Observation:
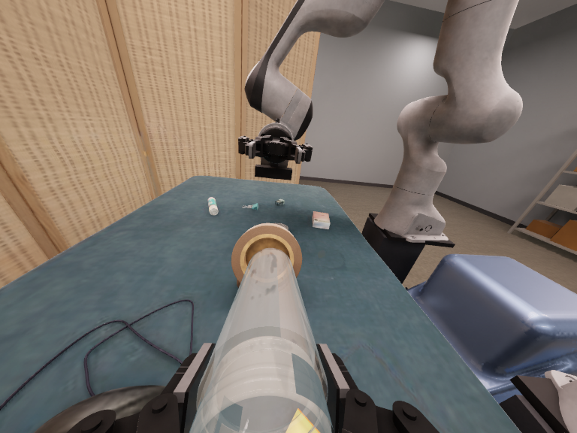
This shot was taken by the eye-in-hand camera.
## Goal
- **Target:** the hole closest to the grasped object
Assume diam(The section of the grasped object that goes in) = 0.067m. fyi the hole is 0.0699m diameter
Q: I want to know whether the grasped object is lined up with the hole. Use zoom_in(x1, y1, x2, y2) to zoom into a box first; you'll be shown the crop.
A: zoom_in(140, 143, 430, 433)
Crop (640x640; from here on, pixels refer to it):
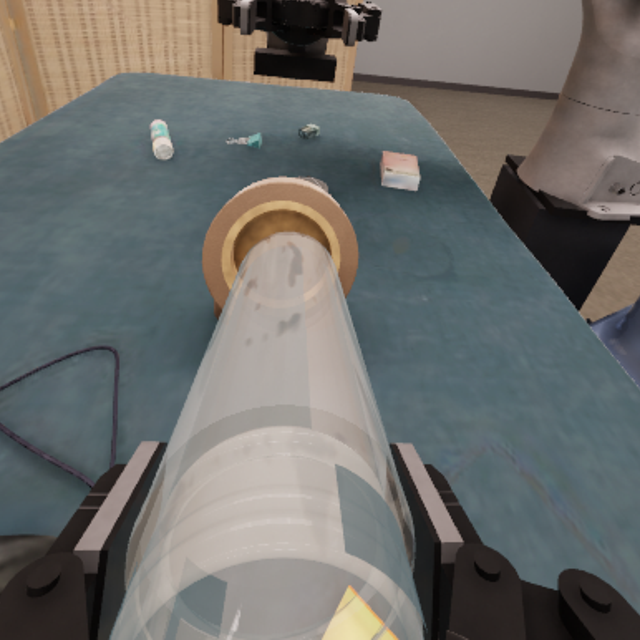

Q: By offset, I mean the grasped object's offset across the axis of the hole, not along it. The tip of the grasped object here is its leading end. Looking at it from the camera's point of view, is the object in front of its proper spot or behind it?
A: behind

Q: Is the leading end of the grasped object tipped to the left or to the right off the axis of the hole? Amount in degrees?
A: 0 degrees

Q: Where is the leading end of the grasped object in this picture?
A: [288, 278]

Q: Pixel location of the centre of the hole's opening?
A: [281, 259]

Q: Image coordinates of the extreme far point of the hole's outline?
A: [278, 308]

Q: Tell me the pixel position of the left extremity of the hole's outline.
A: [230, 257]

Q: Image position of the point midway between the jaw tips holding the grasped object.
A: [278, 475]

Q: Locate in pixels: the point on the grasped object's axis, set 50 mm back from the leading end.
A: [286, 314]

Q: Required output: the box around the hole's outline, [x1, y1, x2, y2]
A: [230, 209, 331, 307]

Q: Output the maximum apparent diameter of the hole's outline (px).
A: 102 px

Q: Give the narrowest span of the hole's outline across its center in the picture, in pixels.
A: 98 px

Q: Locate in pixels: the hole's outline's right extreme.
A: [331, 260]

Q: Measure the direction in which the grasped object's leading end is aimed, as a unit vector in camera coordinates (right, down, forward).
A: [-0.09, -0.09, 0.99]

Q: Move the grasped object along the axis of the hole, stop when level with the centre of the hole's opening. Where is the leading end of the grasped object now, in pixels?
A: [288, 276]
